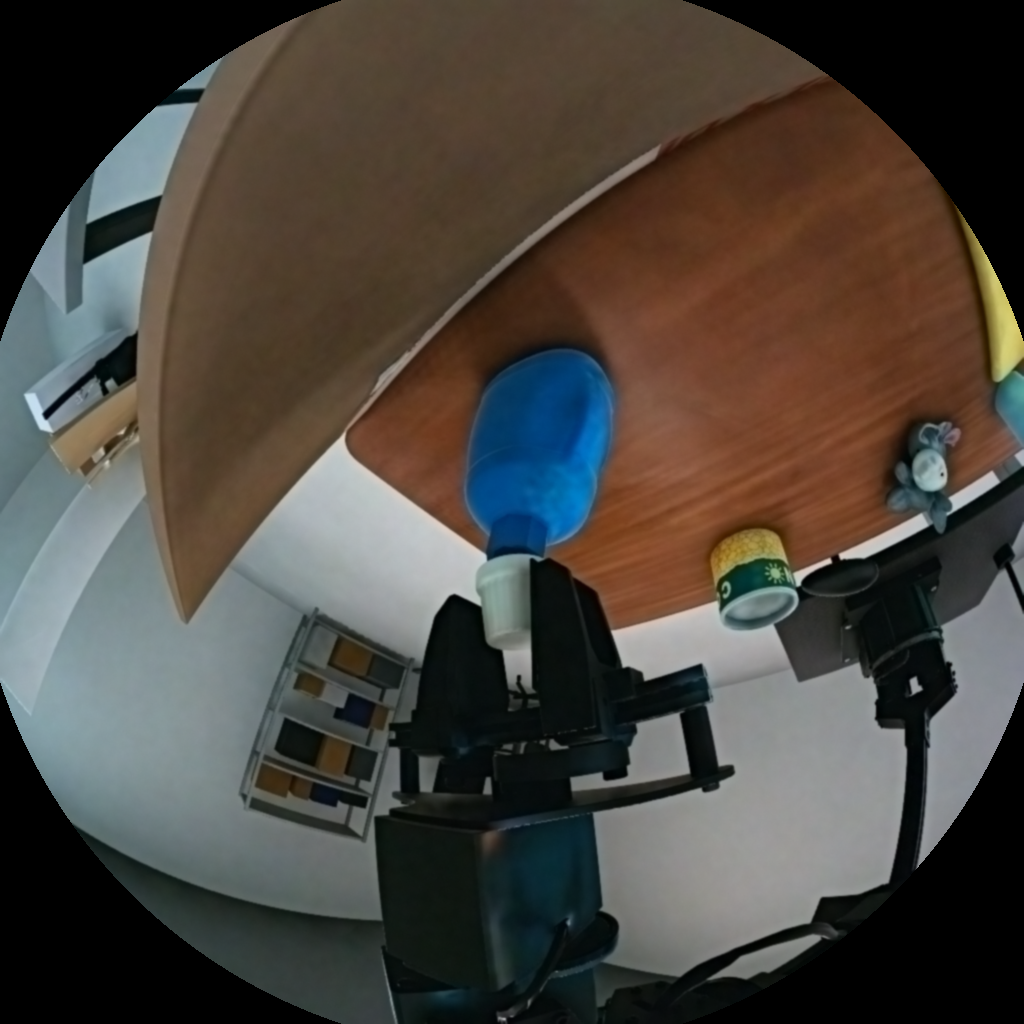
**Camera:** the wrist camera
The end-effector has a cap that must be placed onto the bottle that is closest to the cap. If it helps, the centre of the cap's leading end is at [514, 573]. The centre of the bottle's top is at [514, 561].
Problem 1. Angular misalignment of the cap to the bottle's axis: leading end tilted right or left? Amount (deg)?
Left, 13°

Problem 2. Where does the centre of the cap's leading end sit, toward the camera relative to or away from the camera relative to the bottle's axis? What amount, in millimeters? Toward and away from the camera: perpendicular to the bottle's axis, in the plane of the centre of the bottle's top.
Away, 0.1 mm

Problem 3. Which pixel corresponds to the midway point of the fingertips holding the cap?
[512, 599]

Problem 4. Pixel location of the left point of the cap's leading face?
[475, 573]

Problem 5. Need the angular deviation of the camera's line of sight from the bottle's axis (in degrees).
57°

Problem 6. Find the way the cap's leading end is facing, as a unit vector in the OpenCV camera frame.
[-0.07, -0.78, 0.62]

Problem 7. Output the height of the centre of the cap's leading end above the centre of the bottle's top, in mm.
4.3 mm

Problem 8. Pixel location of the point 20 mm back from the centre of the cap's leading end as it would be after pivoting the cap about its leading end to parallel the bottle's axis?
[504, 628]

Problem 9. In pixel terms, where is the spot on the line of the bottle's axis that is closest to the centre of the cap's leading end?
[512, 572]
